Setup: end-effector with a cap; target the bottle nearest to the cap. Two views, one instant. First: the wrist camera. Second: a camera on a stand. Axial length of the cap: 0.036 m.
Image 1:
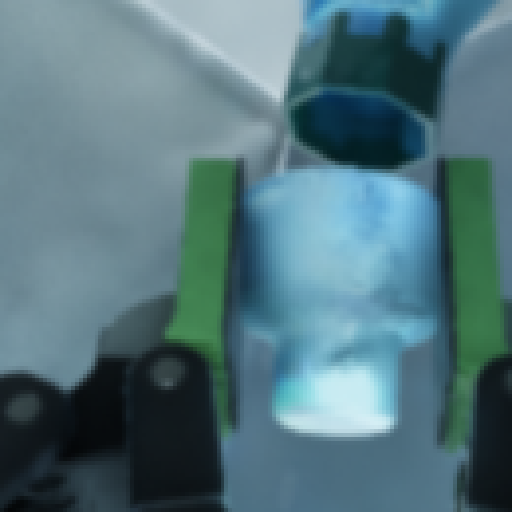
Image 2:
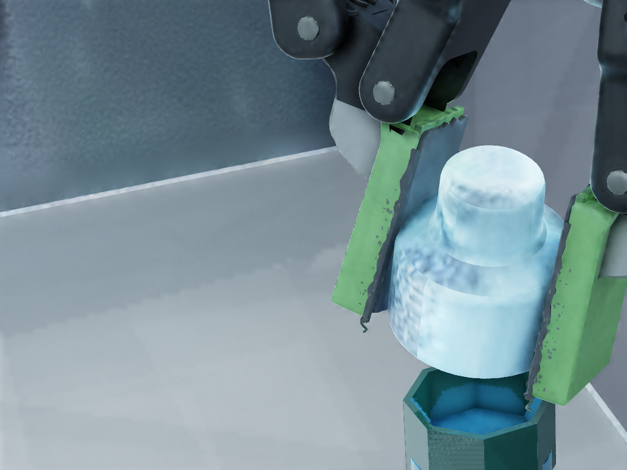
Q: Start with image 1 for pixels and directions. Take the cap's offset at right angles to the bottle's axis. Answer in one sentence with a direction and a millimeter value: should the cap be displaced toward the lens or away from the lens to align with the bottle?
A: It should be displaced 1.6 mm away from the lens.
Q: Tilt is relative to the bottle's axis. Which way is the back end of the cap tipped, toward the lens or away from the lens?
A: Away from the lens
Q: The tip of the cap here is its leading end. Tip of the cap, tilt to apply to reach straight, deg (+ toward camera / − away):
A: -5°
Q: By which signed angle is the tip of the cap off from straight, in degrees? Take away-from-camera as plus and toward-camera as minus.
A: -5°
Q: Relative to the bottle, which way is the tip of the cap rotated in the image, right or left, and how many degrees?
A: Left, 10 degrees
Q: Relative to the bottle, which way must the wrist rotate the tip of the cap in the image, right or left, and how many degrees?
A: Right, 10 degrees
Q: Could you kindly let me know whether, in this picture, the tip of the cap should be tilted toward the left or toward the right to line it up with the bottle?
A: The tip should be tilted toward the right.
